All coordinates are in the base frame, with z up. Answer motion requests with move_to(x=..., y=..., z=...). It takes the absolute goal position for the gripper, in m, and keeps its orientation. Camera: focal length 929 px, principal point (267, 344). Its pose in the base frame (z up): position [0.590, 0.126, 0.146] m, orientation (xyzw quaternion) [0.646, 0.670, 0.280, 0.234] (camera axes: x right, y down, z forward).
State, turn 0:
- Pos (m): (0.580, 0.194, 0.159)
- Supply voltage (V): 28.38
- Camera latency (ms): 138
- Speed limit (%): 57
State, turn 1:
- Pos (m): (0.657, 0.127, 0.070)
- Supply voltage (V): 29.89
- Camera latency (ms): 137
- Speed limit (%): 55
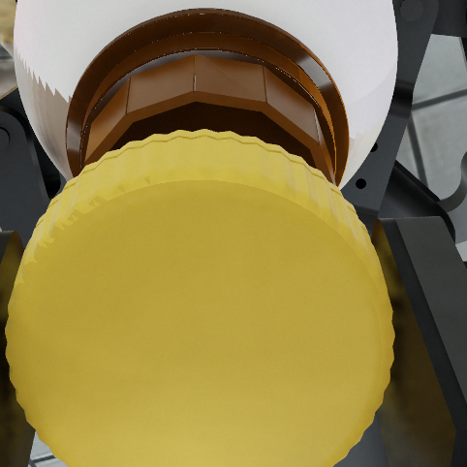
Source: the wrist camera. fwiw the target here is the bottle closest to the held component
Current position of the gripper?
(0.657, 0.127, 0.070)

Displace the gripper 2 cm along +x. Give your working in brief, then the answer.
Now at (0.657, 0.127, 0.070)
Move by (0.020, 0.000, 0.000)
x: 0.657 + 0.020 = 0.677
y: 0.127 + 0.000 = 0.127
z: 0.070 + 0.000 = 0.070
So: move_to(x=0.677, y=0.127, z=0.070)

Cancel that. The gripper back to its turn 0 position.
move_to(x=0.580, y=0.194, z=0.159)
